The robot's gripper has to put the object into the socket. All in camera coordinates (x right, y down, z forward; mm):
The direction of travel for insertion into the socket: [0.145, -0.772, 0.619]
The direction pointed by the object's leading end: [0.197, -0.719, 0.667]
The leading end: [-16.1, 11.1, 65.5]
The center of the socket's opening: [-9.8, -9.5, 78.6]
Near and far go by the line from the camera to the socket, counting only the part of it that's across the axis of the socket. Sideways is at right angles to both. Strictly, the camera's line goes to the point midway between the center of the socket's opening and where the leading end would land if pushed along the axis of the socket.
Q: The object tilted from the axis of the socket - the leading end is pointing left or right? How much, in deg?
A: 4° right
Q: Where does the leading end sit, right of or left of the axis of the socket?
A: Left
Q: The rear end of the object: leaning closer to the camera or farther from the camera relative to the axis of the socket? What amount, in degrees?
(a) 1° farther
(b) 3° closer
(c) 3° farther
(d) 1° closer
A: b
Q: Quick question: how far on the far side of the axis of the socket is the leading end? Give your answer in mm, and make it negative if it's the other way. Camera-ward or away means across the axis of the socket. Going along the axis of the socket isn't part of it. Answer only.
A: 3.4
